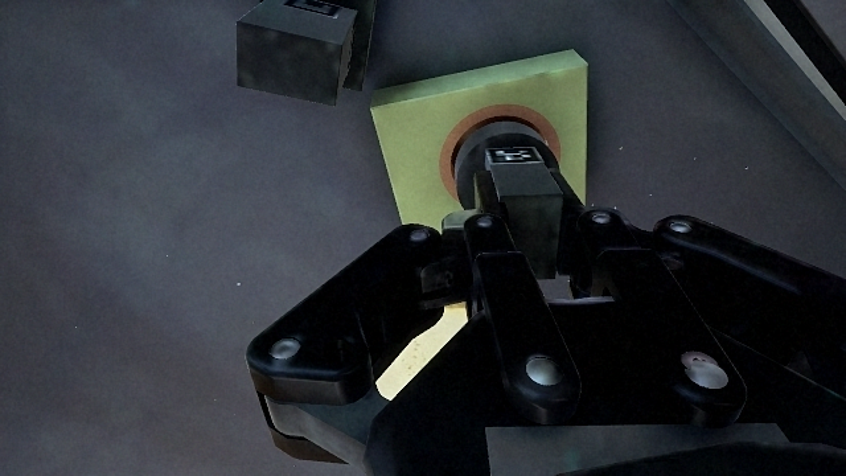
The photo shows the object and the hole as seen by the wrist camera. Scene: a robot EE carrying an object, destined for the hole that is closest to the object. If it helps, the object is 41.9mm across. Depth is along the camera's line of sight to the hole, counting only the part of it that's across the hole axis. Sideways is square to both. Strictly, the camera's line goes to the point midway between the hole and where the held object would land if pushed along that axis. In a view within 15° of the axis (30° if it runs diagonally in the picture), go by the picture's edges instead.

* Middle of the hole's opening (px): (499, 162)
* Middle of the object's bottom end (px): (502, 168)
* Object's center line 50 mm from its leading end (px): (520, 216)
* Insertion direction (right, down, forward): [-0.02, -0.60, 0.80]
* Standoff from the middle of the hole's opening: 6.4 mm
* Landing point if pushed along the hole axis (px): (500, 162)
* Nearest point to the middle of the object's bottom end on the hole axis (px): (501, 169)

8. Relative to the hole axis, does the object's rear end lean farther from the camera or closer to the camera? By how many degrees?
Closer, 10 deg

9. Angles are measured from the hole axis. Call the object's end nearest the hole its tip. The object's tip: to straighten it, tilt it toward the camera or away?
Toward, by 10°.

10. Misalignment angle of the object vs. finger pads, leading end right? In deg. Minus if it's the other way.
1
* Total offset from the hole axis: 0.5 mm
